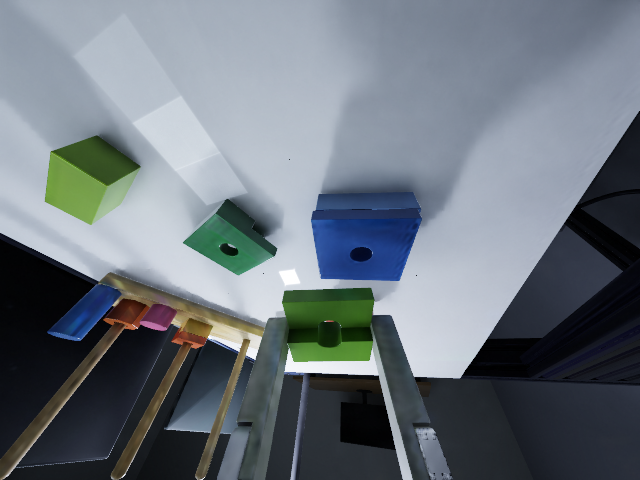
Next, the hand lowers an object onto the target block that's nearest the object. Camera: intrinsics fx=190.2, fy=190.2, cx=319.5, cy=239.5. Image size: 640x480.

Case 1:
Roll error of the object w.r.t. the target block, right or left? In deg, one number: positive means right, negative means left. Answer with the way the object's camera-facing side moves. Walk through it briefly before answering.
Across its leading end, its midline runs from [290, 316] to [367, 314]
Matched to the target block, that would run from [290, 316] to [368, 313]
So it's rolled about 1° right
=> +1

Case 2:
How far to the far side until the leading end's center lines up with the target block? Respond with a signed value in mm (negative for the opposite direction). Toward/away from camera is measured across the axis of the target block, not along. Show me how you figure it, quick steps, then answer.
Leading end at [328, 315], target block at [361, 254]
Gap along the axis ≈ 33.9 mm
Pushed straight on, it lands at [331, 277]
Its miss has a component of 23.5 px to the far side
Scale that way ≈ 0.73 px/mm
Offset = 23.5 / 0.73 = 32.2 mm
=> -32.2

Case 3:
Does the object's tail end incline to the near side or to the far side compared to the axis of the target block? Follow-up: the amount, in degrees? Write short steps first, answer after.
Leading end at [328, 315]
10 mm back along its center line: [329, 327]
If it were straight, that would be at [328, 328]
The difference has a component of 0.9 px to the near side
At about 0.53 px/mm, that's 0.9 / 0.53 = 1.7 mm
Its tail end leans asin(1.7 / 10) = 10° that way, so its leading end points to the far side
=> near side, 10 degrees

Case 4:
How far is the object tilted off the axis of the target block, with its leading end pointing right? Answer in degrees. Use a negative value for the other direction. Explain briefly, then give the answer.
Leading end at [328, 315]
10 mm back along its center line: [329, 327]
If it were straight, that would be at [328, 328]
The difference has a component of 1.3 px right
At about 1.37 px/mm, that's 1.3 / 1.37 = 0.9 mm
Its tail end leans asin(0.9 / 10) = 5° that way, so its leading end points left
=> -5

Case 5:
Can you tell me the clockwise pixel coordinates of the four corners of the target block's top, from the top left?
[309, 219], [423, 217], [400, 281], [319, 279]

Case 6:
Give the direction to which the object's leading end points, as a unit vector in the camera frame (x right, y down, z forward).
[0.01, -0.57, 0.82]

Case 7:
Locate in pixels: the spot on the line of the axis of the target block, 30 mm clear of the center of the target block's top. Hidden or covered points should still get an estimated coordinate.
[363, 290]

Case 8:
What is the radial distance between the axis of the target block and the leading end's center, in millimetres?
40.2 mm

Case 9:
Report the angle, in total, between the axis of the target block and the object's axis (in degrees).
12 degrees
